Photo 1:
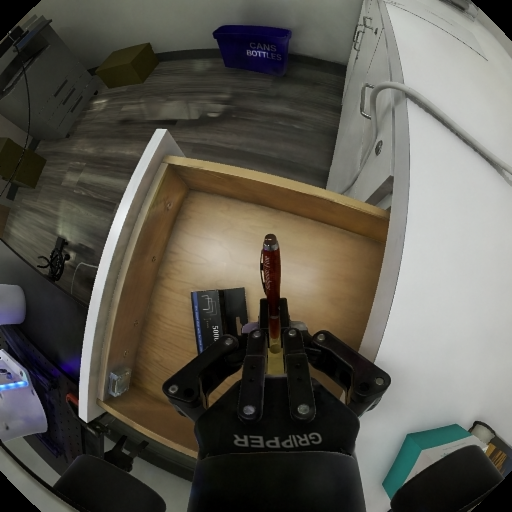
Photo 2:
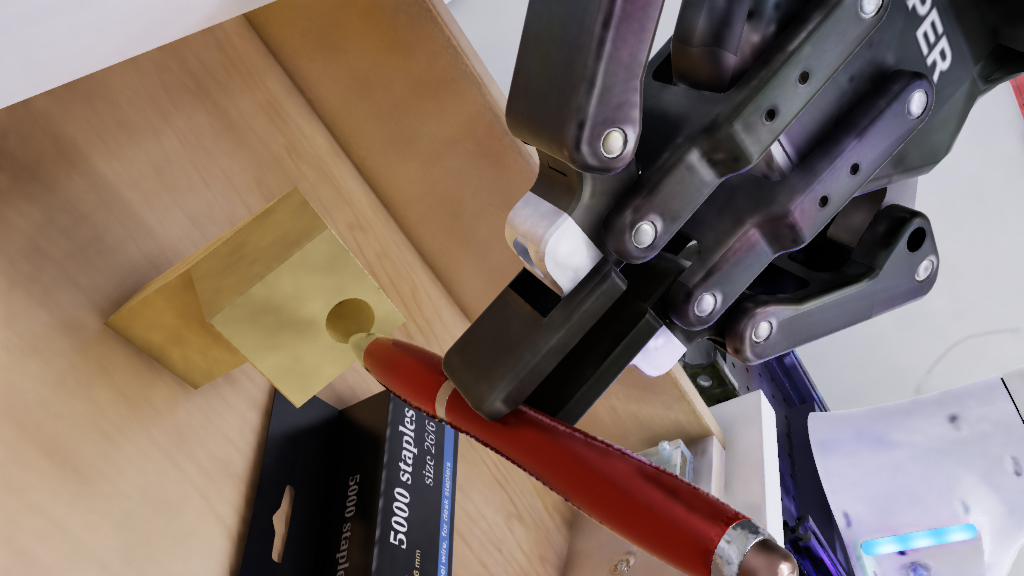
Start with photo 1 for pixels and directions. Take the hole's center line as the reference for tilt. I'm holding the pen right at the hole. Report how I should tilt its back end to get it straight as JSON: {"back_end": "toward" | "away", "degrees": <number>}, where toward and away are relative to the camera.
{"back_end": "away", "degrees": 13.6}
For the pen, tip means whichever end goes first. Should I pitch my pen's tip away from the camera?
No.
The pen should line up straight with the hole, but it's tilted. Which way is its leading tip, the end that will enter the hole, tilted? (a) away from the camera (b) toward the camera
a
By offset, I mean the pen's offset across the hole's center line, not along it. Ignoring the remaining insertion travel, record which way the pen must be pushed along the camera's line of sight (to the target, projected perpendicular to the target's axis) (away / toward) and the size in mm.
Toward, 2.0 mm
